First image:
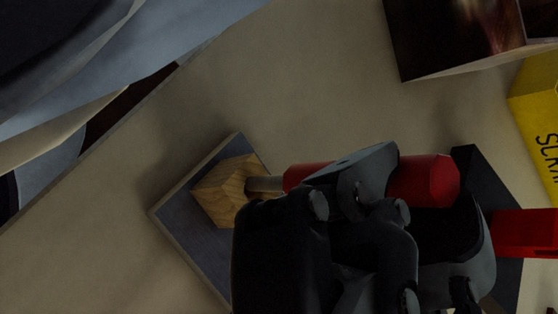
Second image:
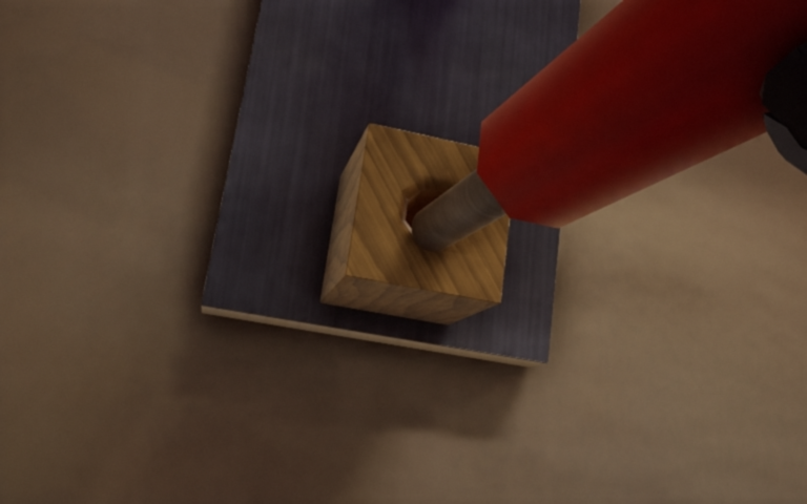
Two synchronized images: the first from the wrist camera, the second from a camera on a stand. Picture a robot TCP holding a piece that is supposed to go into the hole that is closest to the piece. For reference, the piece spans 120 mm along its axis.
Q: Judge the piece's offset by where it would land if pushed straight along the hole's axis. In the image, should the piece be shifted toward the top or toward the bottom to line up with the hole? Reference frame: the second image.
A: Toward the top
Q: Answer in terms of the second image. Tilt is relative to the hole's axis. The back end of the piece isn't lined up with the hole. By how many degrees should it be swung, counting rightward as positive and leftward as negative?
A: -6°
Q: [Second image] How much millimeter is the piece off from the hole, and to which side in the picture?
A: 0.9 mm to the left
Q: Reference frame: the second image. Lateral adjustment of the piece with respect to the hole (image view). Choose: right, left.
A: Right
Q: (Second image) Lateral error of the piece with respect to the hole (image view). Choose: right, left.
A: Left
